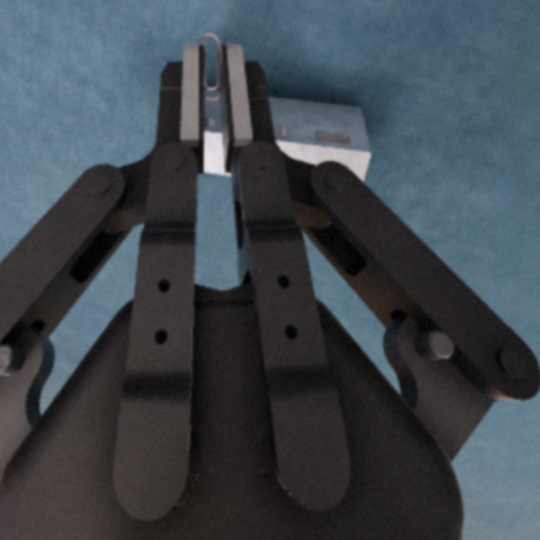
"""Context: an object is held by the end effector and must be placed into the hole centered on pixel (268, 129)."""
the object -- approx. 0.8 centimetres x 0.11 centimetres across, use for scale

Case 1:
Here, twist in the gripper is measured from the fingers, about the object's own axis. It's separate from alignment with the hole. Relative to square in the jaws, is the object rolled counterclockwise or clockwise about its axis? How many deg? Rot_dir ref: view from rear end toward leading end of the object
Hard to tell from this view: probably between 33 degrees clockwise and 2 degrees clockwise. A closer look or another angle would help.

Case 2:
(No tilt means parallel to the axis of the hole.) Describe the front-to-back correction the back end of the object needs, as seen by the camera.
Leaning away from the camera

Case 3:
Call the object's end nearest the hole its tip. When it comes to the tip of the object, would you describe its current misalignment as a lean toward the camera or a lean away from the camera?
Away

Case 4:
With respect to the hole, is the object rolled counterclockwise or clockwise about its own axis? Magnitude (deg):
Hard to tell from this view: probably between 18 degrees clockwise and 13 degrees counterclockwise. A closer look or another angle would help.

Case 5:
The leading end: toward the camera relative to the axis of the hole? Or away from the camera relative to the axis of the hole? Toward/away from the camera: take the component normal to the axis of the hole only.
toward

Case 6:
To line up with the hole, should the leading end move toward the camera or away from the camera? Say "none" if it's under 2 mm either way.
away
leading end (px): x=210, y=100
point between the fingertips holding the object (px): x=212, y=78
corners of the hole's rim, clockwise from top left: x=252, y=122, x=285, y=126, x=285, y=136, x=251, y=132
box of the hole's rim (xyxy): [251, 122, 285, 136]
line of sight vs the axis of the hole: 53 degrees
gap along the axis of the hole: 14.4 mm
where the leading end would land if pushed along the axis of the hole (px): x=210, y=130
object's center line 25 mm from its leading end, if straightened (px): x=211, y=39
